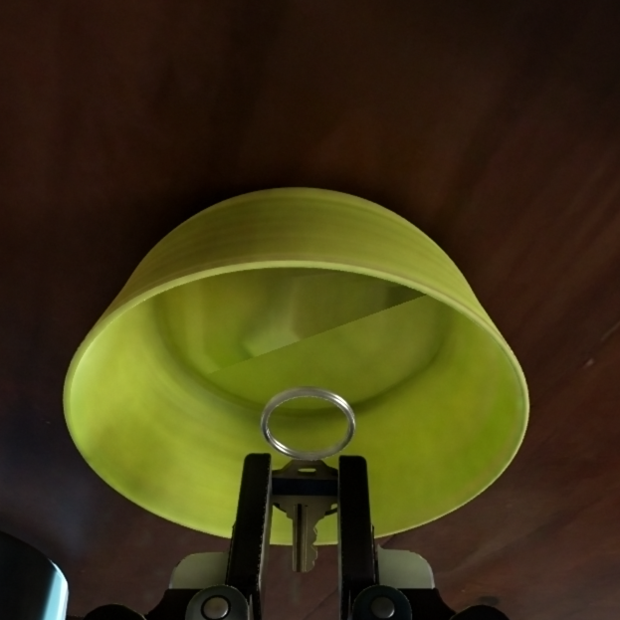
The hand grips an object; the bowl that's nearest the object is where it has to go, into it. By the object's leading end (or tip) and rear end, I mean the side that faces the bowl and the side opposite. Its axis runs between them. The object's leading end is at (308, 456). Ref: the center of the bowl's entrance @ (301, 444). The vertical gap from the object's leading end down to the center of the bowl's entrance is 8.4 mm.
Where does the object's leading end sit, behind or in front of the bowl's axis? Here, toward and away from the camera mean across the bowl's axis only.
In front

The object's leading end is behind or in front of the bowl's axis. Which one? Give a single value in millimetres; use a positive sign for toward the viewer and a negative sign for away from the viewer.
6

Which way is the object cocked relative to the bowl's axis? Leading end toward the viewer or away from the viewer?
Away

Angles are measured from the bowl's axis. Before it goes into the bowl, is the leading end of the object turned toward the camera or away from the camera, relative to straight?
away
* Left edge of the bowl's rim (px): (78, 441)
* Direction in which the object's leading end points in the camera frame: [-0.03, -0.72, 0.69]
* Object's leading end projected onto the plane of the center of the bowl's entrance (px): (308, 430)
